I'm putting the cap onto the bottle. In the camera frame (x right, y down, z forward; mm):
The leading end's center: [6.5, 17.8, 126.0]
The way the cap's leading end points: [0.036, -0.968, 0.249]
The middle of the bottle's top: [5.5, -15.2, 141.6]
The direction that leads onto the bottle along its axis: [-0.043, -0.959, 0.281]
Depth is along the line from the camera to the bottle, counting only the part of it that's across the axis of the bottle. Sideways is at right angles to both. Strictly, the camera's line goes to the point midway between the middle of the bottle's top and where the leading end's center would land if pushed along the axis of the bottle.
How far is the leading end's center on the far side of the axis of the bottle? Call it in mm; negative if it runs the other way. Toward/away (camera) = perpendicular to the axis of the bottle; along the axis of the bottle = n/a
-5.8

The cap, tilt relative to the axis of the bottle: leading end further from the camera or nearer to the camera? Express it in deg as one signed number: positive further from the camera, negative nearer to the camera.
-2

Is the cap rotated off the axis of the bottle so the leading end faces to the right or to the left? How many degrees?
5° right
